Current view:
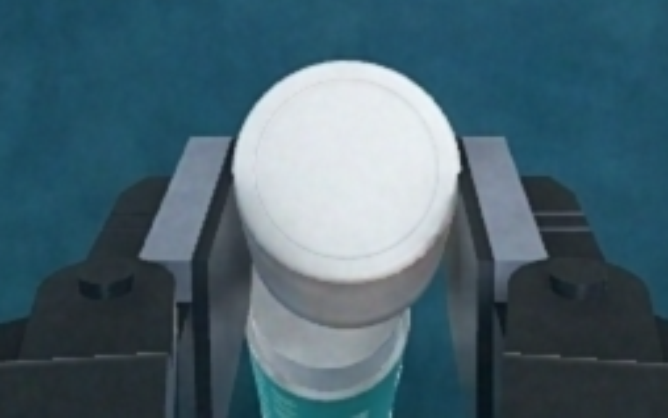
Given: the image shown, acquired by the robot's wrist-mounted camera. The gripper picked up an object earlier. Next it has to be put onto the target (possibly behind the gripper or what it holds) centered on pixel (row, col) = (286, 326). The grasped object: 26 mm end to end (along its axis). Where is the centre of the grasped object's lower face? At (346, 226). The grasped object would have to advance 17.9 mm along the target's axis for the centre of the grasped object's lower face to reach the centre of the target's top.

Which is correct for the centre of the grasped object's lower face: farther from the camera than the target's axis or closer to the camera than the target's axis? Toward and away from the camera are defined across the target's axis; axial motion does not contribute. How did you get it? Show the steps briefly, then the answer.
Lower end at (346, 226), target at (326, 286)
Gap along the axis ≈ 17.9 mm
Pushed straight on, it lands at (345, 268)
Its miss has a component of 17.4 px farther from the camera
Scale that way ≈ 7.23 px/mm
Offset = 17.4 / 7.23 = 2.4 mm
Answer: farther

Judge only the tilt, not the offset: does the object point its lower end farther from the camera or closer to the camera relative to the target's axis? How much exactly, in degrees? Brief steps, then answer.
If it were straight, the object would be seen about 18° from end-on
It's seen about 14° from end-on
Its rear end leans 18 - 14 = 4° closer to the camera, so its lower end points farther from the camera
Answer: farther, 4°

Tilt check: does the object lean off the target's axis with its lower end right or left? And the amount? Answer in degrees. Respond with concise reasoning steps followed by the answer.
Lower end at (346, 226)
20 mm back along its center line: (346, 181)
If it were straight, that would be at (347, 169)
The difference has a component of 1.4 px left
At about 8.79 px/mm, that's 1.4 / 8.79 = 0.2 mm
Its rear end leans asin(0.2 / 20) = 1° that way, so its lower end points right
Answer: right, 1°

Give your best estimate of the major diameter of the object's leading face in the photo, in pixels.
198 px

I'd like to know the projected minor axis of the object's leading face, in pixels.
196 px

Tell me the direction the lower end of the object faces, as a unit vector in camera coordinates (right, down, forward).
[0.02, 0.49, 0.87]

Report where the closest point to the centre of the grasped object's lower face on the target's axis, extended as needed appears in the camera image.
(326, 245)

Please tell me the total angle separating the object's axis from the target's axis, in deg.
4°
